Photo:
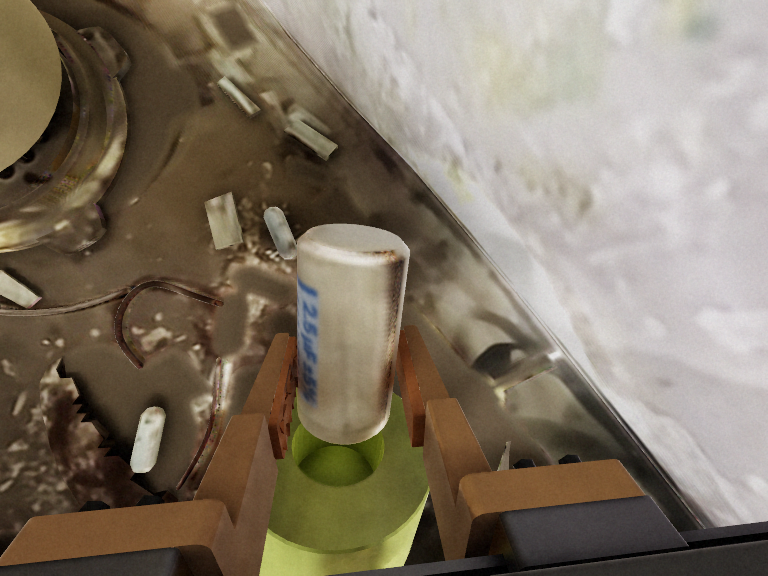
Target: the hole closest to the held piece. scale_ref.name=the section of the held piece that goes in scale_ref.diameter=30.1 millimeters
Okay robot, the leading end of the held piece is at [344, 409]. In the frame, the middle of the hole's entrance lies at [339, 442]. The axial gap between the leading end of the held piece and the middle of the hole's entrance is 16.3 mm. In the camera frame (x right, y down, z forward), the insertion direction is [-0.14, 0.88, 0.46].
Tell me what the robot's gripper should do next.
Swing the held piece's tail end 3° toward the camera, pivoting on its leading end. Then slide it straight in.

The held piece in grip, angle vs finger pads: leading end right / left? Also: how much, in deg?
7° left

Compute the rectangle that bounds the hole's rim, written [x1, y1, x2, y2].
[292, 406, 384, 486]

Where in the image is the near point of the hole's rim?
[333, 486]

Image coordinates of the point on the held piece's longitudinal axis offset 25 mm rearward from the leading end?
[349, 345]

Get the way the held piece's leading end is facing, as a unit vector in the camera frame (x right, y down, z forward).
[-0.12, 0.90, 0.41]

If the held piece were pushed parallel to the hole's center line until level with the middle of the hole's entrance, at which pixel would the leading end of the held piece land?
[340, 442]
